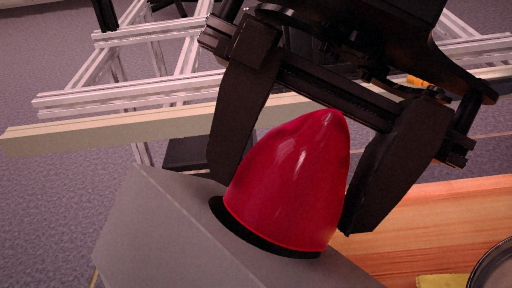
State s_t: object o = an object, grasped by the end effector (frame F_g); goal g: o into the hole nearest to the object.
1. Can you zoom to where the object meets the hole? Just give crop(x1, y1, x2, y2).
crop(100, 38, 350, 288)
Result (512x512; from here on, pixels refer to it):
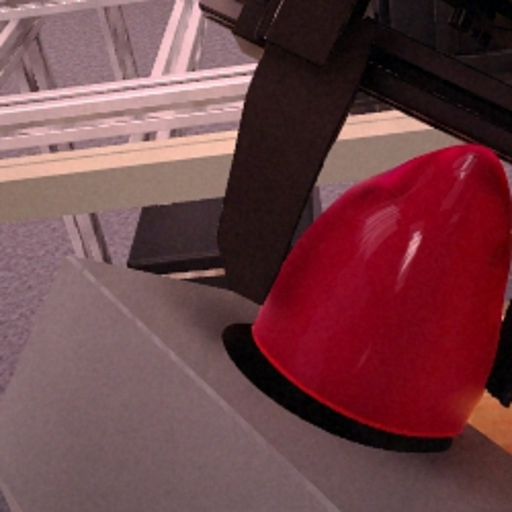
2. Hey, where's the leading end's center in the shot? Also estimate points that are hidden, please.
[354, 376]
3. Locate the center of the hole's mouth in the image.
[334, 386]
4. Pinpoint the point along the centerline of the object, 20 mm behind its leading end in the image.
[405, 274]
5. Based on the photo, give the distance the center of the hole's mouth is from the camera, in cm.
15.6 cm
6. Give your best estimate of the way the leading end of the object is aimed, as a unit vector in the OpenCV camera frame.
[-0.43, 0.89, 0.13]
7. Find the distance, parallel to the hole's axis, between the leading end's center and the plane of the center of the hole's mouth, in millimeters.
2.2 mm
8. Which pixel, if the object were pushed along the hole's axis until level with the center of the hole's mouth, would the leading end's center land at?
[349, 387]
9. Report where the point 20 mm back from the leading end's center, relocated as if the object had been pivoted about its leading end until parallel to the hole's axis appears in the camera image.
[404, 274]
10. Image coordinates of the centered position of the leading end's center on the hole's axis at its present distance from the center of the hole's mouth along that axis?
[339, 375]
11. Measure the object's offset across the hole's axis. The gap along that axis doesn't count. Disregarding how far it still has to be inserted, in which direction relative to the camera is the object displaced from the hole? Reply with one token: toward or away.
away
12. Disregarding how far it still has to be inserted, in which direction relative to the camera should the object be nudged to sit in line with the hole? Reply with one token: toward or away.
toward
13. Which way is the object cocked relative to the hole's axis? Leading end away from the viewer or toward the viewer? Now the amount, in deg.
1° away
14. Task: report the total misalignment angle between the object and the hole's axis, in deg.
1
